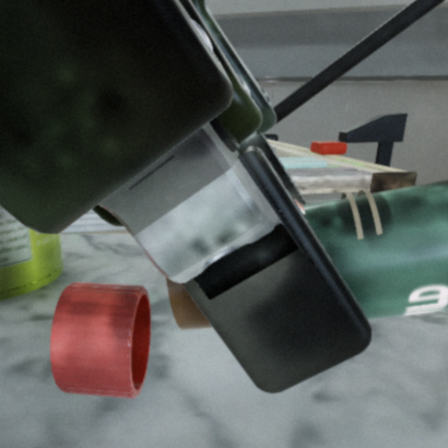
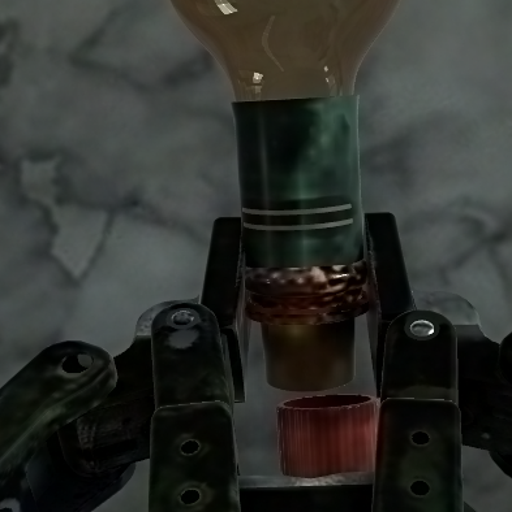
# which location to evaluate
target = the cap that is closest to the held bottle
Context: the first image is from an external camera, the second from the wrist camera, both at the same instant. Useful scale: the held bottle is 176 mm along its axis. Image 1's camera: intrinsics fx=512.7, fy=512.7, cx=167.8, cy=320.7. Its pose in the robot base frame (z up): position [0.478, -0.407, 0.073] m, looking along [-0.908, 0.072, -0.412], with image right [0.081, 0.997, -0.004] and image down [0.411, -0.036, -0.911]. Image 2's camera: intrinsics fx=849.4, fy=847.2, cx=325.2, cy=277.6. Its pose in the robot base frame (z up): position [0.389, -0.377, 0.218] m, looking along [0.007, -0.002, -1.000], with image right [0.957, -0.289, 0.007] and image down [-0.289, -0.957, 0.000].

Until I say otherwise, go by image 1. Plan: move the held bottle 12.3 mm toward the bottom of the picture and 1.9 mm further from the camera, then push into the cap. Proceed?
Not yet. Swing the held bottle's back end 11° toward the bottom of the picture and 5° further from the camera, pivoting on its leading end. Then make that move, and slide it straight in.
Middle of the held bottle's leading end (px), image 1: (176, 284)
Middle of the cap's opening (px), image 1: (141, 342)
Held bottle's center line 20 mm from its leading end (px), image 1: (275, 269)
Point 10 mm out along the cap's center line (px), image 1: (188, 345)
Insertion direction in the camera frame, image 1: [-0.99, -0.06, 0.14]
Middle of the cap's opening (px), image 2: (327, 401)
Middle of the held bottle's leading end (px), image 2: (310, 377)
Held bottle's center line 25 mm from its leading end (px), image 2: (304, 263)
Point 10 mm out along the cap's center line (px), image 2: (324, 358)
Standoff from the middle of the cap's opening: 7.1 mm
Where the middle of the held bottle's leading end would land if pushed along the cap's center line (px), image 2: (312, 410)
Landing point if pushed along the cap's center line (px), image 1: (142, 282)
